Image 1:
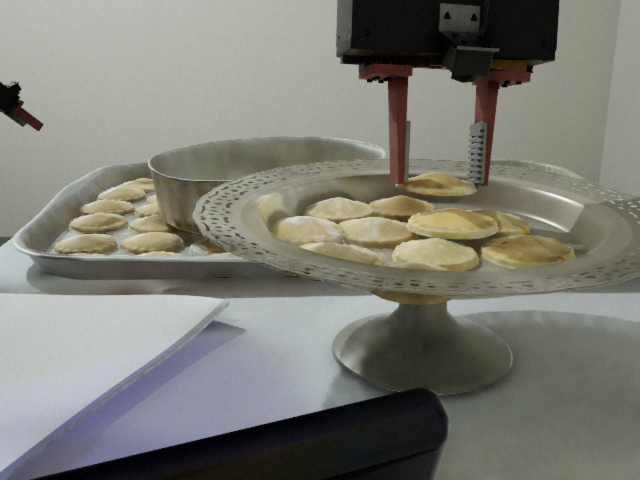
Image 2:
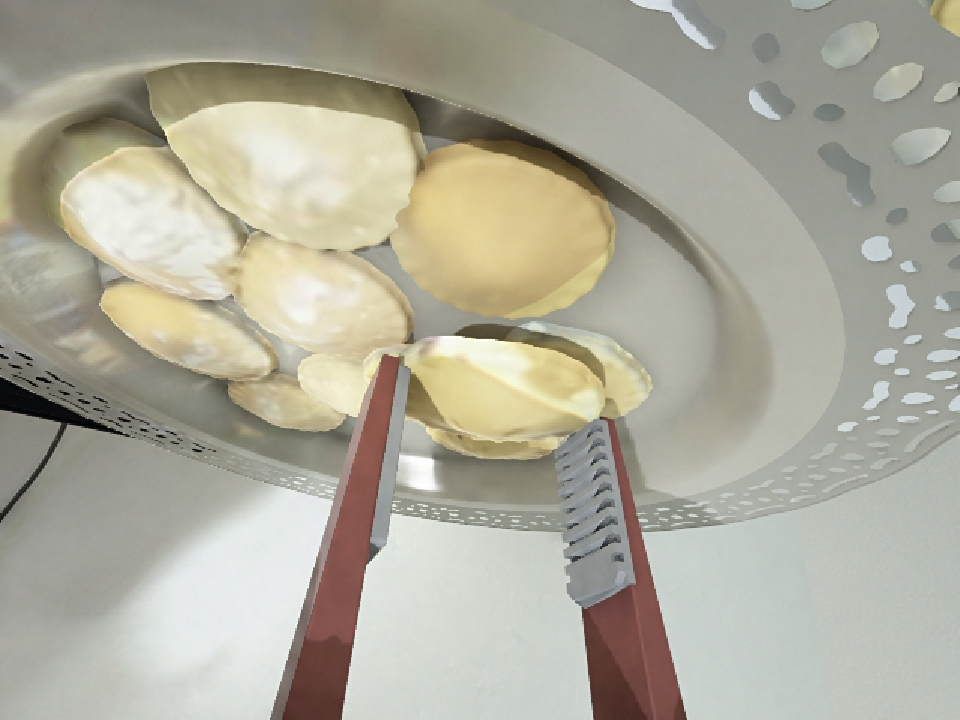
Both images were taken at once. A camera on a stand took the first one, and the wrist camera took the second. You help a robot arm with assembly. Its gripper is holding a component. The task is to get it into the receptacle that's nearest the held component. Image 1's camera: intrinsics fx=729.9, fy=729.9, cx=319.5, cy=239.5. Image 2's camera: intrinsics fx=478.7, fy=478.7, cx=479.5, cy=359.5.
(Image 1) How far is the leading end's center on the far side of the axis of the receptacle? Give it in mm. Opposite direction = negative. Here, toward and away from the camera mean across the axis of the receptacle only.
45.7
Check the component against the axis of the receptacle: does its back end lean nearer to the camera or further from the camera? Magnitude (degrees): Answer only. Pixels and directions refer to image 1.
further, 4 degrees
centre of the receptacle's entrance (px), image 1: (430, 212)
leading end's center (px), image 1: (437, 188)
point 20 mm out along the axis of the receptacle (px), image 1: (431, 181)
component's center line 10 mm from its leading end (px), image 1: (438, 174)
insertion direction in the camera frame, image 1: [0.00, 0.95, 0.31]
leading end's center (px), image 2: (499, 392)
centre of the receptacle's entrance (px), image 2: (391, 407)
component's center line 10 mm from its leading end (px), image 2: (496, 427)
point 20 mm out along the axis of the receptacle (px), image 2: (374, 466)
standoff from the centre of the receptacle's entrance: 4.3 mm
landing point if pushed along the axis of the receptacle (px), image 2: (501, 378)
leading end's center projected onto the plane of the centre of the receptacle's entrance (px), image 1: (436, 194)
